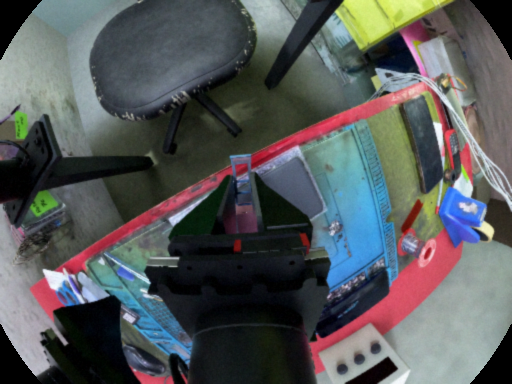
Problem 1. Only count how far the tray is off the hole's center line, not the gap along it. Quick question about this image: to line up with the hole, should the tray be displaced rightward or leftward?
It should be displaced rightward.
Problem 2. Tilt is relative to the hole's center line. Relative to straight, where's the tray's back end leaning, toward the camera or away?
It's leaning toward the camera.
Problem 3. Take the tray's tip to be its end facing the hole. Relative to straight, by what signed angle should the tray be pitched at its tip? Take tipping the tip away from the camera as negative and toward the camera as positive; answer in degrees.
+9°
